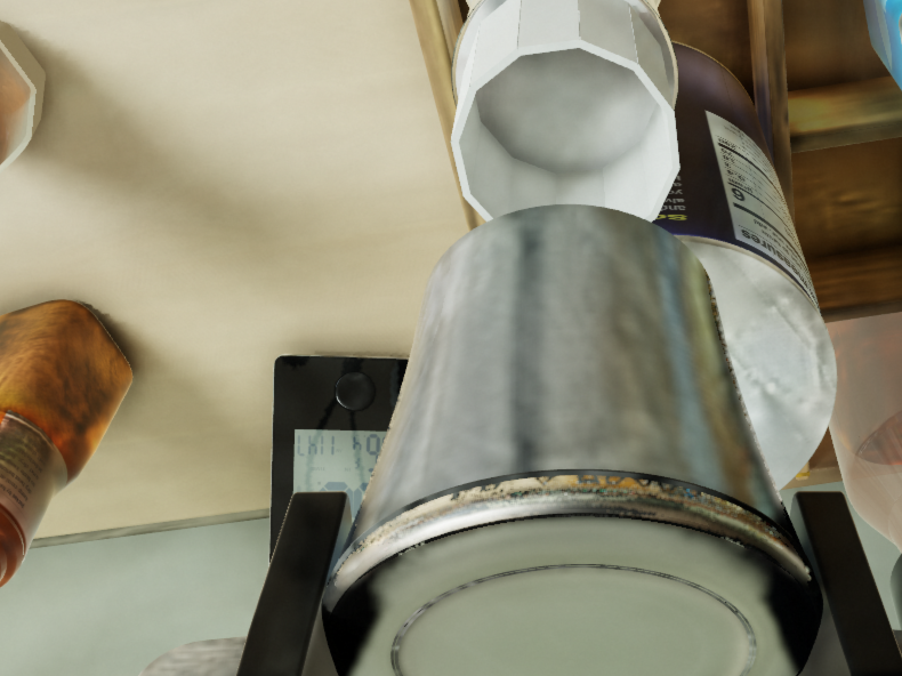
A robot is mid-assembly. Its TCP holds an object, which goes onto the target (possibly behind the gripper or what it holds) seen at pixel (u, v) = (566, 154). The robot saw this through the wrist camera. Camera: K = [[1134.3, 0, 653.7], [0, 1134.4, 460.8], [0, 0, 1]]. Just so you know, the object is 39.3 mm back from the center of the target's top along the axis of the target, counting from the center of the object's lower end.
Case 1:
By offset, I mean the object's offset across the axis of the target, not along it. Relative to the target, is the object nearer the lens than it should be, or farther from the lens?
Farther
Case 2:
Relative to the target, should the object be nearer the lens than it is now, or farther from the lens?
Nearer
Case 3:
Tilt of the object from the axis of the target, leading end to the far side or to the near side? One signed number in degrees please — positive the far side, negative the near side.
-13.7
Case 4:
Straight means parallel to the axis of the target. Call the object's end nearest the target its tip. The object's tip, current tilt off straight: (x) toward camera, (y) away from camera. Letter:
x
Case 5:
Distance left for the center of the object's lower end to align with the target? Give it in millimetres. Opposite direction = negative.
+0.2
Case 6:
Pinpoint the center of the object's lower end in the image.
[570, 319]
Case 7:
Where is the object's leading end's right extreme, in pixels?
[716, 318]
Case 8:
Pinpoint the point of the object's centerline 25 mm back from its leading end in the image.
[572, 439]
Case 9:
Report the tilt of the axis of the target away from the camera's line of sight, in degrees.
23.3
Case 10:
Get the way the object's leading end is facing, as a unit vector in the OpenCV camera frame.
[-0.06, -0.79, 0.61]
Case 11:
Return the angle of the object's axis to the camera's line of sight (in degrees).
44.9
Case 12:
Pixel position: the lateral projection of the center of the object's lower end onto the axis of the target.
[568, 258]
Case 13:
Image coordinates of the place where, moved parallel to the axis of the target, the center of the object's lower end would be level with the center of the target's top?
[568, 210]
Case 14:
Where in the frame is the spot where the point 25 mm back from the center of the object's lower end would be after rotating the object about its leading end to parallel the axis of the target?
[571, 409]
